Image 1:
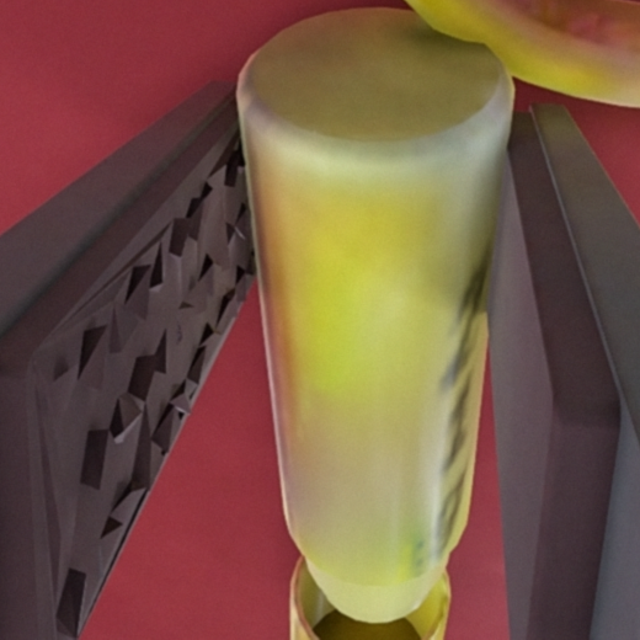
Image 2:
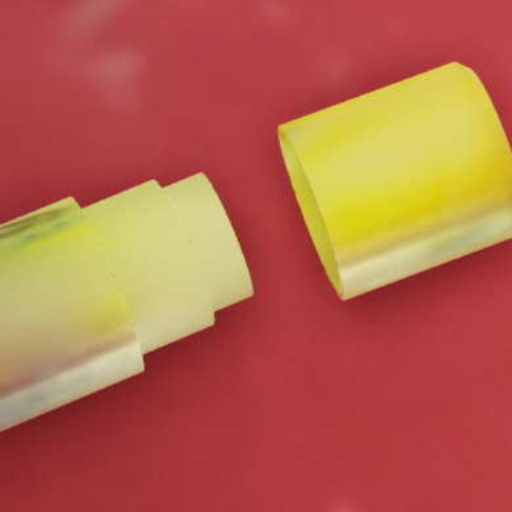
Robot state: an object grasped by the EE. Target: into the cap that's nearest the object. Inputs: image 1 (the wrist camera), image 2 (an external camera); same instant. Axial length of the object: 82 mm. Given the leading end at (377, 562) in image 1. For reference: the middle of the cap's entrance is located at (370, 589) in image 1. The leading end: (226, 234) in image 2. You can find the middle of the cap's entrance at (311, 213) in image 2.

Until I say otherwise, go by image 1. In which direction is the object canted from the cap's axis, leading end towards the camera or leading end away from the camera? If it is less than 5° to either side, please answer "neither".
neither

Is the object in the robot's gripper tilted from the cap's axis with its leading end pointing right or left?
right

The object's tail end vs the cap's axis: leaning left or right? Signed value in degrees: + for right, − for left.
-3

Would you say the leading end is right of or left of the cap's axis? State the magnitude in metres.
right, 0.0006 m

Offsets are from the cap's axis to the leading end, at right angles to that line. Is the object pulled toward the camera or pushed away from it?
pulled

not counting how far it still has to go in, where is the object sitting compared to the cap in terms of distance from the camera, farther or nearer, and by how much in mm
nearer, 2.1 mm
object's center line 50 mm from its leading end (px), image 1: (376, 321)
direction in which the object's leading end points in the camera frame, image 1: [-0.03, 0.78, 0.62]
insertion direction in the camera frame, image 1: [-0.08, 0.79, 0.60]
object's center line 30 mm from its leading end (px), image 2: (7, 325)
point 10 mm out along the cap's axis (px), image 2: (238, 239)
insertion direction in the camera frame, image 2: [0.92, -0.34, 0.19]
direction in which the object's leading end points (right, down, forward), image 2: [0.90, -0.37, 0.23]
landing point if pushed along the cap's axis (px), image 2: (309, 203)
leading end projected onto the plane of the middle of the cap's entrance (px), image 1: (373, 603)

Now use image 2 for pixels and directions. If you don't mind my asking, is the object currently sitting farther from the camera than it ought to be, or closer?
closer

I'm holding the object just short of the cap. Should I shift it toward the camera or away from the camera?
I should shift it away from the camera.
